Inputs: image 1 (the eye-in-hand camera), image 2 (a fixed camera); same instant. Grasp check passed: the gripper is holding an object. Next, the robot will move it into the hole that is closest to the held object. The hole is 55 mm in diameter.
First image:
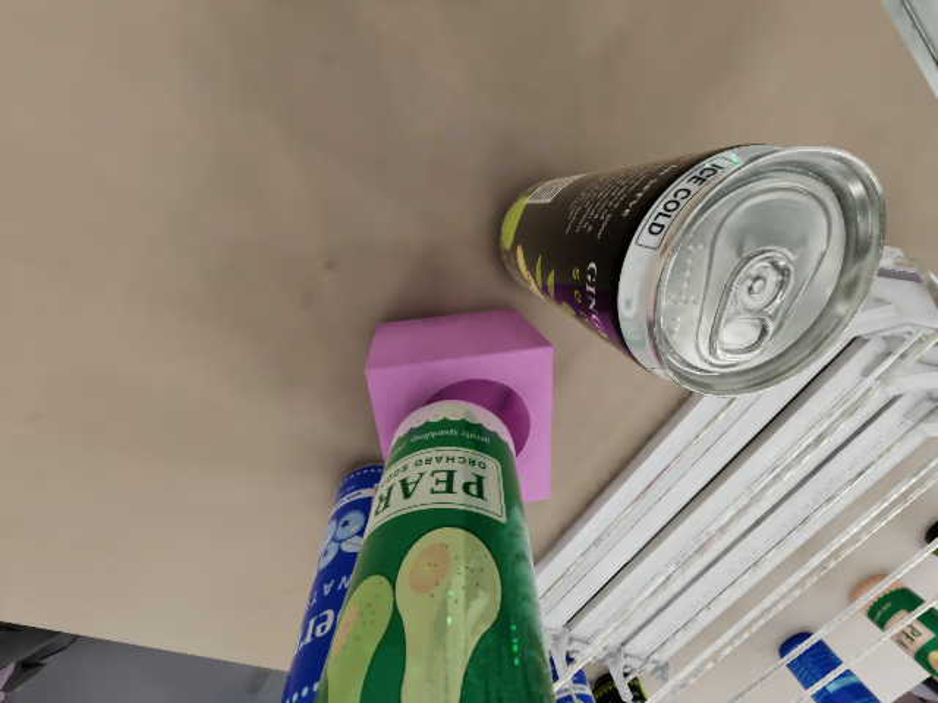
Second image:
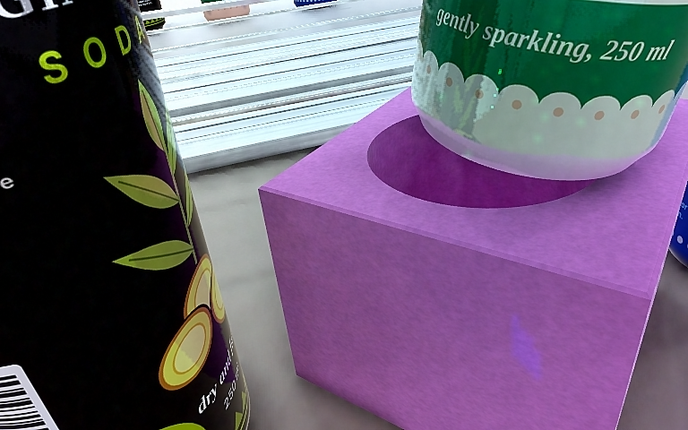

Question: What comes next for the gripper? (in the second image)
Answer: Swing the object's rear end 9° left, pivoting on its leading end. Move the object 9 mm left and 4 mm away from the camera. Then guide it straight in.
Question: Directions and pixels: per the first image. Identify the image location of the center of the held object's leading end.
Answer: (453, 443)
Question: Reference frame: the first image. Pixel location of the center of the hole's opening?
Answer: (473, 432)
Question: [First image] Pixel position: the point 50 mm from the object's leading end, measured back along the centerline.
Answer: (447, 547)
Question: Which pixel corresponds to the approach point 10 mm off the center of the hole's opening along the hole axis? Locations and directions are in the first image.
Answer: (476, 445)
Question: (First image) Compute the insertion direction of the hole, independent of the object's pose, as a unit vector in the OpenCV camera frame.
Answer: [-0.15, -0.37, 0.92]
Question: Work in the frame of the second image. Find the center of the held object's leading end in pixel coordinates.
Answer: (523, 128)
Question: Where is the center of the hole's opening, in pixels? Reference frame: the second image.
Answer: (481, 148)
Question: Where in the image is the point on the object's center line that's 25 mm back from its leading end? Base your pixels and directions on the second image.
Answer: (555, 13)
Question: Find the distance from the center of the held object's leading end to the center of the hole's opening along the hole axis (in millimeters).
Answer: 7 mm
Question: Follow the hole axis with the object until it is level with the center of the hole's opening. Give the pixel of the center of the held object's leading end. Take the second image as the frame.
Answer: (521, 156)
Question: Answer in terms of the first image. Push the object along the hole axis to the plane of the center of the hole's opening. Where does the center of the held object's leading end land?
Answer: (451, 434)
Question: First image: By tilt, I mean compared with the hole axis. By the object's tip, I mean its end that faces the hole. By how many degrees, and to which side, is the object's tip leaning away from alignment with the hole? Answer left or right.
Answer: 9 degrees, right
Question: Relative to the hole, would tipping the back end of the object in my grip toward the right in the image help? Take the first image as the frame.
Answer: Yes
